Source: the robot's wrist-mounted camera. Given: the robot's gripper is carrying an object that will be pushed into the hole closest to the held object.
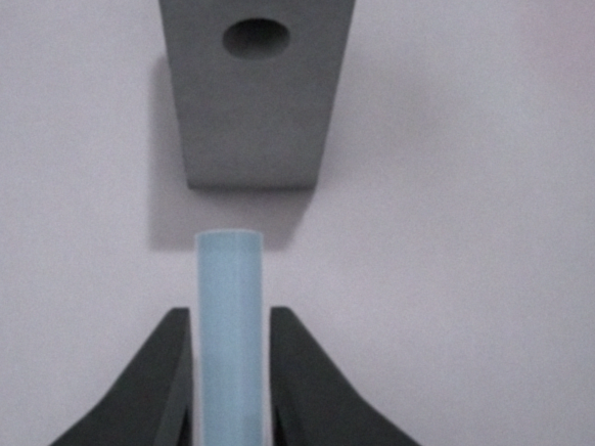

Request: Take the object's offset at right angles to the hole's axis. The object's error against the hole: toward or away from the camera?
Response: Away
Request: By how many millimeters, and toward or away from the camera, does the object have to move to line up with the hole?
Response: 8.8 mm toward the camera.
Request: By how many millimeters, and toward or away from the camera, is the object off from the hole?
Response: 8.8 mm away from the camera.
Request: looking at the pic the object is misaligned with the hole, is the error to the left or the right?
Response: to the left
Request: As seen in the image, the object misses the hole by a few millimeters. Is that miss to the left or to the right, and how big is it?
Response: To the left, 5.2 mm
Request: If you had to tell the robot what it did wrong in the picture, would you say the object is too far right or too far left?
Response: I'd say it's too far left.
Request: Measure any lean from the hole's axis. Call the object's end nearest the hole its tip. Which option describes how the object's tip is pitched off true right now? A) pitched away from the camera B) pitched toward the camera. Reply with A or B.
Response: B
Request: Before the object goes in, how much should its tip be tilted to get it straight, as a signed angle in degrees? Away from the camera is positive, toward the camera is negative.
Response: +17°
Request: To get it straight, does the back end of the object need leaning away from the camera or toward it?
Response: Toward the camera
